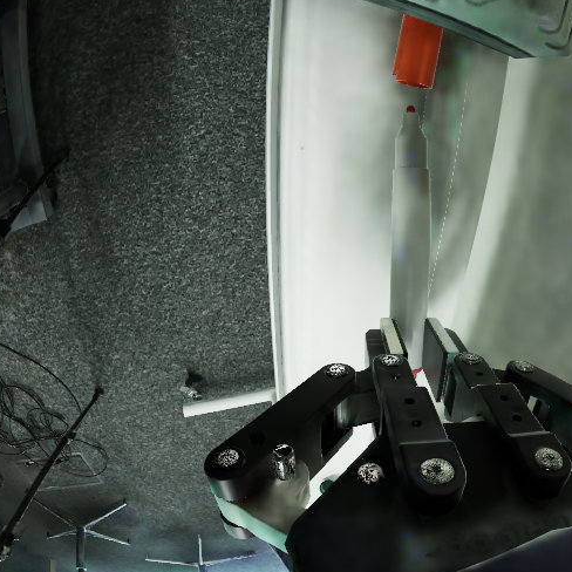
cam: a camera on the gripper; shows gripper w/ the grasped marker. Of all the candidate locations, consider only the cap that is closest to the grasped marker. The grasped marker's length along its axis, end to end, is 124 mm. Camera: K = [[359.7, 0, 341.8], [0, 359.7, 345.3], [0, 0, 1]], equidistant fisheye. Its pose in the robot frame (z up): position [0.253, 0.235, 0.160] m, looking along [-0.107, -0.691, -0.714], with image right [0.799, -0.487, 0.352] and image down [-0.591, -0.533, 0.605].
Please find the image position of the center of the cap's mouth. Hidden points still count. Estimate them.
[413, 84]
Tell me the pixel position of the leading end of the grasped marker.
[410, 106]
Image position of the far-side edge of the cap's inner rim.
[413, 86]
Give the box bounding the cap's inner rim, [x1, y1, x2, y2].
[397, 80, 429, 88]
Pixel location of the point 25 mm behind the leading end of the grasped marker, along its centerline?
[411, 158]
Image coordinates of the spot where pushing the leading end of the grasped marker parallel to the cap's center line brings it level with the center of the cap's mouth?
[415, 84]
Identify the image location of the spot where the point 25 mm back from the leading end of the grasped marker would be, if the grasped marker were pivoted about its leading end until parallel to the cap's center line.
[399, 158]
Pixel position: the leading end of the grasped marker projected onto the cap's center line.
[409, 105]
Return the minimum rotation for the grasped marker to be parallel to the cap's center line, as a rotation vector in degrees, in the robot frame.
[15, -13, -2]
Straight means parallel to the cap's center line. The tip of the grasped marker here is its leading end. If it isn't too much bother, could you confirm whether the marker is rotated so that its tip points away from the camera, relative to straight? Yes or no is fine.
Yes
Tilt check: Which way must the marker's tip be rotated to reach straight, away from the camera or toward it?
The tip must be rotated 17° toward the camera.
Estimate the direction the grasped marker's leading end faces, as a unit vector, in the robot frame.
[0.60, 0.72, -0.35]
